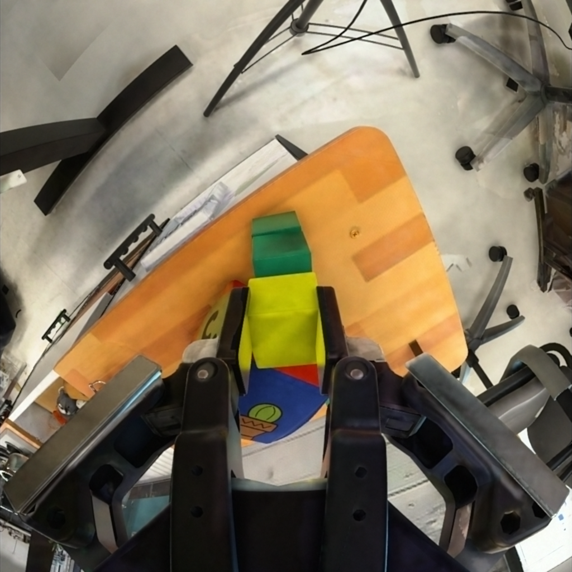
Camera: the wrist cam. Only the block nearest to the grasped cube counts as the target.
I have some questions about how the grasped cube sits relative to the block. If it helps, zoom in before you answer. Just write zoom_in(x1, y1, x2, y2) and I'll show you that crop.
zoom_in(190, 210, 350, 370)
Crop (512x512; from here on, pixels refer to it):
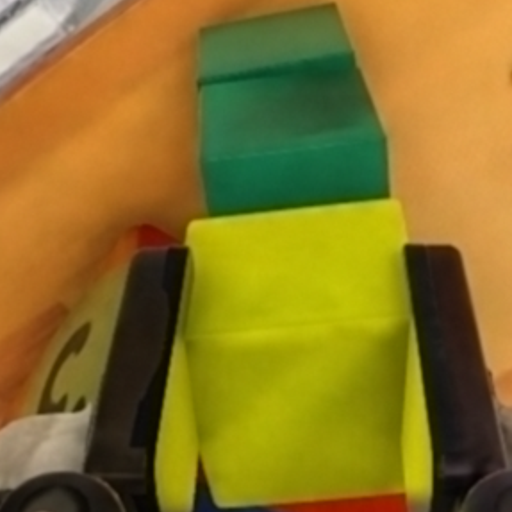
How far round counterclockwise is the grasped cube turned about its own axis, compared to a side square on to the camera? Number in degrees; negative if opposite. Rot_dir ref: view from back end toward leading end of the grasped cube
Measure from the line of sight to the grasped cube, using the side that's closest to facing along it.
7
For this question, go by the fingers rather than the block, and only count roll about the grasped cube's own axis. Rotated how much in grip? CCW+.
+6°
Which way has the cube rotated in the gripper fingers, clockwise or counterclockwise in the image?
Counterclockwise
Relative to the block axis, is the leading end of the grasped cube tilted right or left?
right
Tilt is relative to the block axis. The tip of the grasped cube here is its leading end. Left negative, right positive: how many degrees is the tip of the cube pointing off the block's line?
5°
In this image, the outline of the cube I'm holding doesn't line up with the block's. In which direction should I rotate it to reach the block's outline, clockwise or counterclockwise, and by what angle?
Clockwise, 2°.
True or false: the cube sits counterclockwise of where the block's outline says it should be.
True.
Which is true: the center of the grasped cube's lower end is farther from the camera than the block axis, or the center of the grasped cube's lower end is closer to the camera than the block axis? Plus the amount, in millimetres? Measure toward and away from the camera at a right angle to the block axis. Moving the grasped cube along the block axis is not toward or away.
0.5 mm closer
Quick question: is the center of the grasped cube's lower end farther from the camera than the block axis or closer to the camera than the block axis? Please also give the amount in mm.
0.5 mm closer
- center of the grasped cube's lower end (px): x=307, y=293
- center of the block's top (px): x=302, y=229
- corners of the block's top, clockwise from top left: x=196, y=159, x=388, y=135, x=396, y=292, x=223, y=314
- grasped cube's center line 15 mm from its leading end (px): x=307, y=361
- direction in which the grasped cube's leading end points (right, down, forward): [0.00, -0.55, 0.84]
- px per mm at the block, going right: 6.3
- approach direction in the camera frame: [-0.09, -0.53, 0.84]
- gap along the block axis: 18.2 mm
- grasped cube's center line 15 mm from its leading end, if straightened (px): x=317, y=359
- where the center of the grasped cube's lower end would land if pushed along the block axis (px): x=297, y=227
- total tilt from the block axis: 5°
